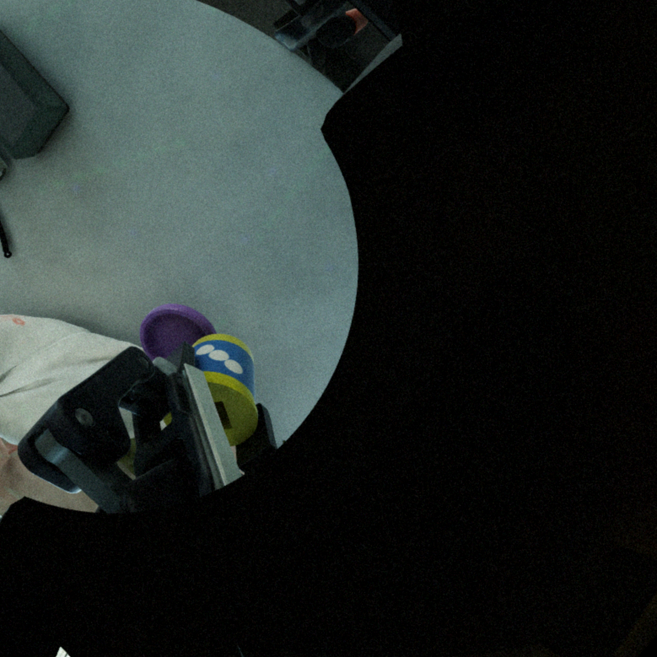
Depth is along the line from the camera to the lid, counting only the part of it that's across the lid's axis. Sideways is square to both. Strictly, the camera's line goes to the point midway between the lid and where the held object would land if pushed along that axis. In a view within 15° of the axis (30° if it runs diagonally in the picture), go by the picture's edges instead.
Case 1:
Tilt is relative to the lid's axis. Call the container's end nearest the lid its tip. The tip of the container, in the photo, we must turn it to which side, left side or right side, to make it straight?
right

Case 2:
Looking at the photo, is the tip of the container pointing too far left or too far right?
It's pointing too far left.

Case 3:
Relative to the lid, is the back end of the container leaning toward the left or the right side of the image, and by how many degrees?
Toward the right side, 8.2 degrees

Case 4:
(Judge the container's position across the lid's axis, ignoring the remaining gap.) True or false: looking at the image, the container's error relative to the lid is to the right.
True
